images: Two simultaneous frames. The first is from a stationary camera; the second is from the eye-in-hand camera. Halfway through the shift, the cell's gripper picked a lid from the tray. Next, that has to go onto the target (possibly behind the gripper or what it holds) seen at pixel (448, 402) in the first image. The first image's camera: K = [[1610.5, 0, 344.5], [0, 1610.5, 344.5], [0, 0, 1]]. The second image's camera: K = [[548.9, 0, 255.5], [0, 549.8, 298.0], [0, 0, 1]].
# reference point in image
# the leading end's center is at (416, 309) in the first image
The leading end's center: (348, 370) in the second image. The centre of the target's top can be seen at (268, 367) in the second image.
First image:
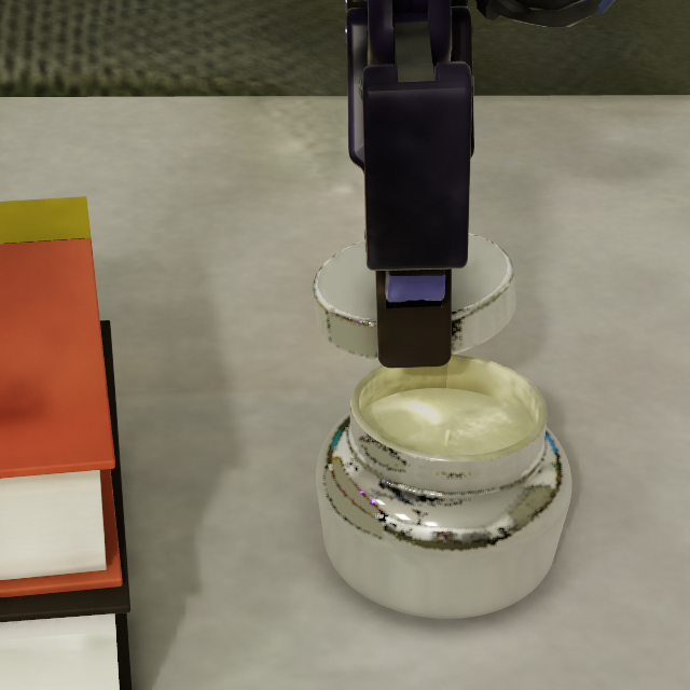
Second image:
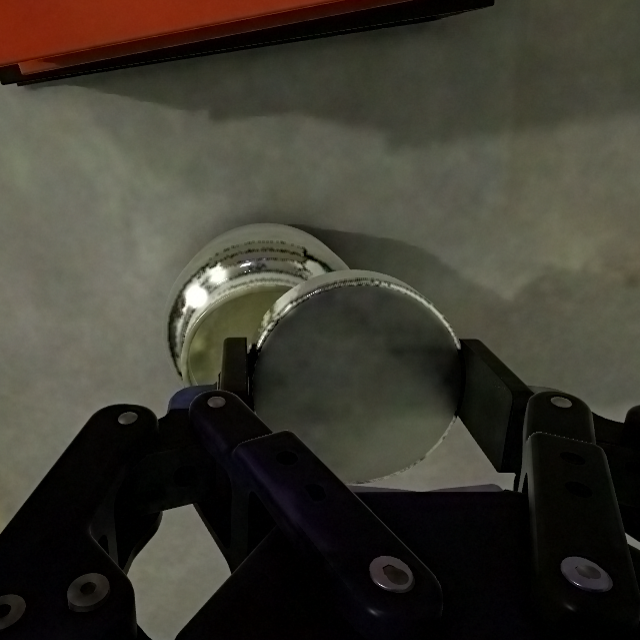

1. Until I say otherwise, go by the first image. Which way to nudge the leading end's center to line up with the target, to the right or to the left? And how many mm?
12.2 mm right

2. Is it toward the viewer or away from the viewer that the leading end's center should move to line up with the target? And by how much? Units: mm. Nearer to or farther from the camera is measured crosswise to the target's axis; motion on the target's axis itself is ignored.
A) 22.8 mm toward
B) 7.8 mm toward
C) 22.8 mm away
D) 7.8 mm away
A

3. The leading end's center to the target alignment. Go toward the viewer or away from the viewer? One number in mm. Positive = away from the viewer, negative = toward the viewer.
-22.8

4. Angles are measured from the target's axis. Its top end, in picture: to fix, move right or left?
right

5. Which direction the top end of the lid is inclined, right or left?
It is inclined to the left.
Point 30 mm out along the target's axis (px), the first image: (455, 319)
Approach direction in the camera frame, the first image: [-0.03, 0.86, 0.51]
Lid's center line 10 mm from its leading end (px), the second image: (355, 383)
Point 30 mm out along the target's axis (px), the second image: (271, 418)
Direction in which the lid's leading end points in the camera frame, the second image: [-0.02, -0.24, 0.97]
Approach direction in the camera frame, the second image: [-0.01, -0.38, 0.92]
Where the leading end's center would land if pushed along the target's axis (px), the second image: (339, 341)
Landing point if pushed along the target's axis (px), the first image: (412, 362)

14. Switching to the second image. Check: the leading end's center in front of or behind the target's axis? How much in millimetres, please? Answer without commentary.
5.1 mm in front

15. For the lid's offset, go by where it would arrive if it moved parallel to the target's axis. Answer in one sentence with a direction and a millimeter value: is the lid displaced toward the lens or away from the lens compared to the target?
It is displaced 5.1 mm toward the lens.

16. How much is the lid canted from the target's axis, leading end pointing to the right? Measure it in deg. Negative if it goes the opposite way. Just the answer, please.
-2

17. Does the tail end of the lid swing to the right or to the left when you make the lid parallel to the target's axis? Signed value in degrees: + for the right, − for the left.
-2
